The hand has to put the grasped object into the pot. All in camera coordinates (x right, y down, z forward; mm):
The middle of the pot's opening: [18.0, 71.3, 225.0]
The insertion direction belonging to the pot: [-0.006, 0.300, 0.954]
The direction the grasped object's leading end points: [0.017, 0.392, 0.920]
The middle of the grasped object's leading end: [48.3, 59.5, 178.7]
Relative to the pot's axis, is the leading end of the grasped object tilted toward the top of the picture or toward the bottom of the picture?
Down
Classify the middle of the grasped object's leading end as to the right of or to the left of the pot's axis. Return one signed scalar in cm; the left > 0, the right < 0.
-3.0
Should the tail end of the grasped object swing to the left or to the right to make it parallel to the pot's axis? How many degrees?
Right, 1°
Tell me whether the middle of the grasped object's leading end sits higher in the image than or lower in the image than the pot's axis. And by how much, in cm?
Lower, 0.3 cm
